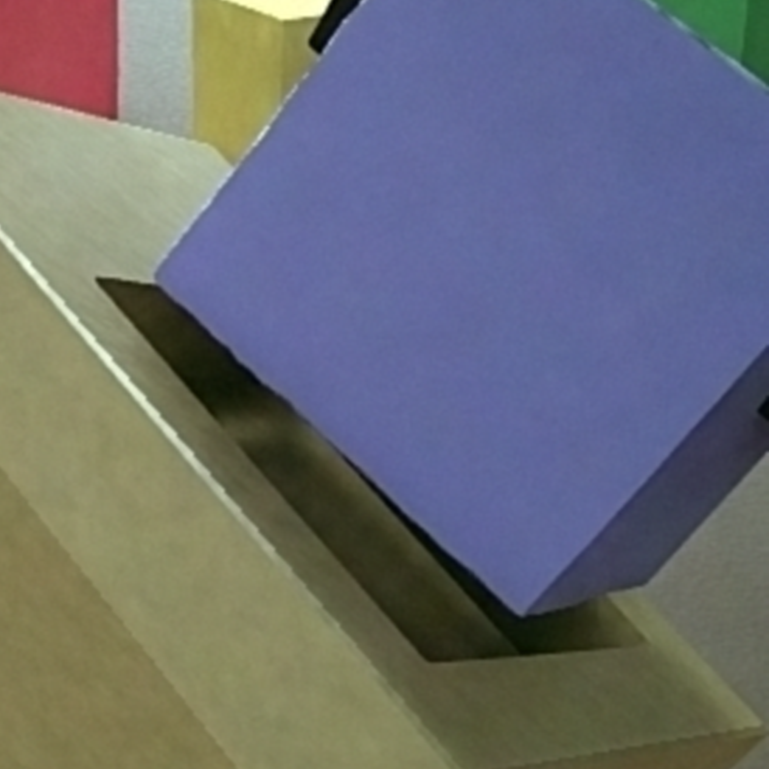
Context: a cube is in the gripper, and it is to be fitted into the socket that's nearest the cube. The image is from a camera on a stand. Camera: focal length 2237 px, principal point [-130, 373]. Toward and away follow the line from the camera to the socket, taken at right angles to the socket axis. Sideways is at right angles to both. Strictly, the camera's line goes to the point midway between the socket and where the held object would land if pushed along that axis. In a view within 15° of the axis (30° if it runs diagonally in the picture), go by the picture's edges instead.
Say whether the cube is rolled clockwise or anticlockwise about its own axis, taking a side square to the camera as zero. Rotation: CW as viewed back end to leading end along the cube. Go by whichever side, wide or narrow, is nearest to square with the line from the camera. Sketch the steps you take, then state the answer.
Across its leading end, its midline runs from [236, 287] to [586, 605]
Square to the camera, that would run from [219, 288] to [596, 596]
So it's rolled about 14° clockwise
Answer: clockwise

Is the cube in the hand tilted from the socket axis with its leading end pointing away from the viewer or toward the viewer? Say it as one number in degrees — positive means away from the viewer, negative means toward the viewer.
-5

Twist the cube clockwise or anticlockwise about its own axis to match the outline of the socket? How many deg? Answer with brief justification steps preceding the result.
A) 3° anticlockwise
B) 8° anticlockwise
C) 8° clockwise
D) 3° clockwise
Across its leading end, its midline runs from [236, 287] to [586, 605]
Matched to the socket, that would run from [250, 290] to [575, 605]
So it's rolled about 8° anticlockwise
Answer: C
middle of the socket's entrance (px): [377, 464]
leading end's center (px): [403, 439]
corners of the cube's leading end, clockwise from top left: [142, 275], [315, 297], [643, 589], [519, 623]
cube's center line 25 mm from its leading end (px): [535, 285]
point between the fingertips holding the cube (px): [572, 262]
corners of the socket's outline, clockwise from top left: [88, 273], [340, 313], [653, 645], [427, 664]
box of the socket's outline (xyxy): [88, 273, 653, 664]
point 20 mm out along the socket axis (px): [481, 348]
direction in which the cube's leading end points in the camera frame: [-0.56, 0.76, 0.33]
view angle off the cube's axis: 77°
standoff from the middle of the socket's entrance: 4.8 mm
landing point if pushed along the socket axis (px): [379, 466]
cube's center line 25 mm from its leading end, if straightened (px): [536, 290]
